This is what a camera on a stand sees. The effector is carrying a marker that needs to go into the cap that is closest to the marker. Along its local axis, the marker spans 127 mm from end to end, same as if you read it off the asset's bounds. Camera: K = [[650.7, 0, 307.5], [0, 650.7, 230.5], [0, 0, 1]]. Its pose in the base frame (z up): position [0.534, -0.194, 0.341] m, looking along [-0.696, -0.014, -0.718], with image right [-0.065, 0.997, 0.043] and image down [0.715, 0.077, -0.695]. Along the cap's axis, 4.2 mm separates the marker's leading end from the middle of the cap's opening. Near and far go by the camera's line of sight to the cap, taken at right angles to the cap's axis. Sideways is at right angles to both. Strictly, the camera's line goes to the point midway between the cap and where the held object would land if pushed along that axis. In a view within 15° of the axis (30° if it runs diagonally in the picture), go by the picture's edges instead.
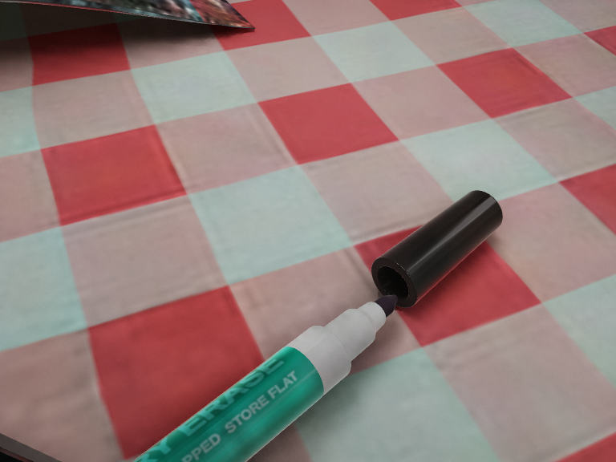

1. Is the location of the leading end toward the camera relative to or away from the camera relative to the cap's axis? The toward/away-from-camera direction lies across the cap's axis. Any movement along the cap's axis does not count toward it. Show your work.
Leading end at (395, 297), cap at (392, 283)
Gap along the axis ≈ 4.2 mm
Pushed straight in, it lands at (405, 288)
Its miss has a component of 6.6 px toward the camera
Scale that way ≈ 2.04 px/mm
Offset = 6.6 / 2.04 = 3.2 mm
=> toward

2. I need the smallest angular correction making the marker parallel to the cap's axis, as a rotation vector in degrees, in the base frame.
[3, 3, -1]

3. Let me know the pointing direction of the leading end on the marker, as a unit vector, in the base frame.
[-0.75, 0.65, -0.07]

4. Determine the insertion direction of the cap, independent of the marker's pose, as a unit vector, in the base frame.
[-0.75, 0.67, 0.00]

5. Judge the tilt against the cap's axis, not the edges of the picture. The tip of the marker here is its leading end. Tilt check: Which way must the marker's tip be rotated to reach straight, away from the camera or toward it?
The tip must be rotated 4° toward the camera.

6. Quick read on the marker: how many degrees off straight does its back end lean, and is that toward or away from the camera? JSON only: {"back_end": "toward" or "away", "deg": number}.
{"back_end": "toward", "deg": 4}

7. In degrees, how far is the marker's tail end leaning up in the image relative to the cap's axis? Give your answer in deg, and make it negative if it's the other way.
1
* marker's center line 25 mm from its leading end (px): (333, 347)
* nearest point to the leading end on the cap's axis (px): (382, 291)
